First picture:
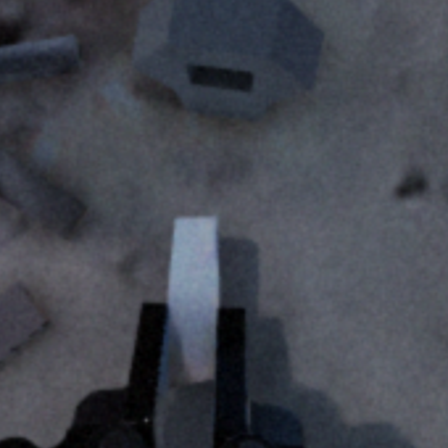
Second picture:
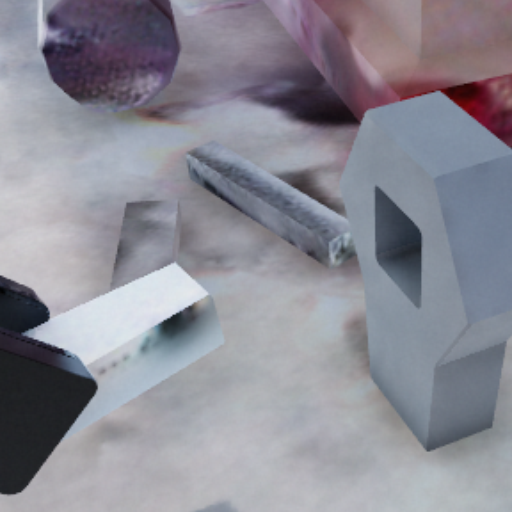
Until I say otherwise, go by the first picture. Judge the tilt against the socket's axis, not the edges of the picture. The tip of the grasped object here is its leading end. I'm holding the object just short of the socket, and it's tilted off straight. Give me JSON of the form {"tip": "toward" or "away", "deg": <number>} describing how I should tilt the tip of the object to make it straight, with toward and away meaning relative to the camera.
{"tip": "away", "deg": 6}
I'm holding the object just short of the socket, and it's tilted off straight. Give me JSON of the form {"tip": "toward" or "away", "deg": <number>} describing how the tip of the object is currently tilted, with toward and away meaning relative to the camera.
{"tip": "toward", "deg": 6}
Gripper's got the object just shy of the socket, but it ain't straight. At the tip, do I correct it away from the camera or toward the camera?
Away
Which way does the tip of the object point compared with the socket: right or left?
Left
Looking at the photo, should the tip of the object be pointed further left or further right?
It should be pointed further right.
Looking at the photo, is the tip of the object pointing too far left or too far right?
It's pointing too far left.
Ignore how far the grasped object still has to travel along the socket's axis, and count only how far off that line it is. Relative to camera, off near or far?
Near
